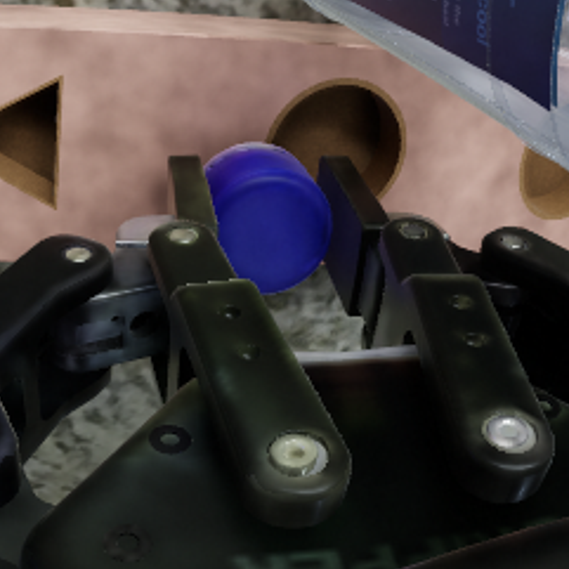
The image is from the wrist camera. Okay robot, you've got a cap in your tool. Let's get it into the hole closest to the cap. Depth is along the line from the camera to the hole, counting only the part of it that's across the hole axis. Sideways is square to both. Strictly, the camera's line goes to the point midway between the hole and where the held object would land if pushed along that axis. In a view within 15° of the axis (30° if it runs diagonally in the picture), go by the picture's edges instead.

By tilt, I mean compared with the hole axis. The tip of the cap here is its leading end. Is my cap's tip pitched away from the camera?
Yes.
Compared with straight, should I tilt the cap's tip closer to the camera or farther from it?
Closer to the camera.
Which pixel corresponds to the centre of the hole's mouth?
[337, 154]
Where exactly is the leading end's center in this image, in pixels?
[251, 203]
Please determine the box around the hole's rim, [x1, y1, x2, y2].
[269, 84, 400, 218]
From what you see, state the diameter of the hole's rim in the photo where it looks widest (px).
143 px
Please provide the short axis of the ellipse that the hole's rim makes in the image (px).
121 px
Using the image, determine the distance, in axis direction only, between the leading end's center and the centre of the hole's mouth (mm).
4.6 mm
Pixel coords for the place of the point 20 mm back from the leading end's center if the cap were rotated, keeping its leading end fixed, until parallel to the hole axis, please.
[274, 242]
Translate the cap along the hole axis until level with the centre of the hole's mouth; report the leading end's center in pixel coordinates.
[246, 195]
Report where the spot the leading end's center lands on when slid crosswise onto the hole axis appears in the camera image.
[343, 161]
